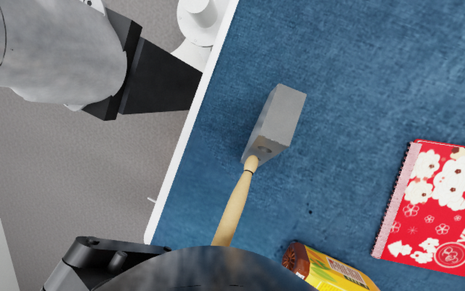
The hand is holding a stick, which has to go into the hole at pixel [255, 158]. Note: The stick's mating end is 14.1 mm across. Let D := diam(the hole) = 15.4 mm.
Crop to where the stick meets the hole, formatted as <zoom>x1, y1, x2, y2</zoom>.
<zoom>200, 100, 300, 200</zoom>
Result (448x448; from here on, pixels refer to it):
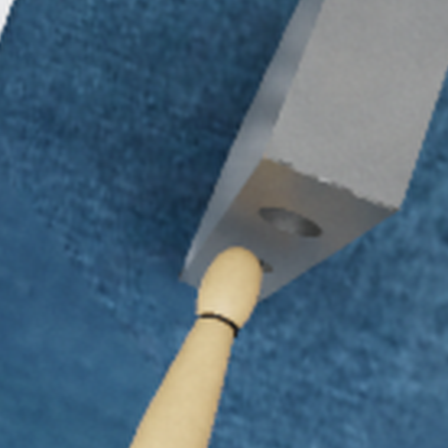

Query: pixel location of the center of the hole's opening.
(248, 261)

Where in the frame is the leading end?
(244, 251)

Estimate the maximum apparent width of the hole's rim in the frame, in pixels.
54

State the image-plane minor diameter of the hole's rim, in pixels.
13

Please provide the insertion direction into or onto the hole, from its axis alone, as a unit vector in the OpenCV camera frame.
[0.38, -0.89, 0.26]

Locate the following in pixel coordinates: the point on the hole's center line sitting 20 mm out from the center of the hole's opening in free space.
(223, 326)

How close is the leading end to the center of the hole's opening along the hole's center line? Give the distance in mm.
5 mm

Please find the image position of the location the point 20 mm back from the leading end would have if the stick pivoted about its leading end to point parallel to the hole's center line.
(216, 324)

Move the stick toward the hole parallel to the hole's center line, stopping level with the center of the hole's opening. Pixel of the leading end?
(251, 234)

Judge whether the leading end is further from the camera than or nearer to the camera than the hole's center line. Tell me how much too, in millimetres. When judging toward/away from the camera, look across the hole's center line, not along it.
Hard to tell from this view: somewhere between 31 mm nearer and 15 mm nearer. I'd look again from closer, or from another side.

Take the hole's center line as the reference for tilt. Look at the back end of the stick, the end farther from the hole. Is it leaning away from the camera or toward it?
Toward it

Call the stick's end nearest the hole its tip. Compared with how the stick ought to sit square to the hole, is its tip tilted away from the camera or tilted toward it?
Away from the camera
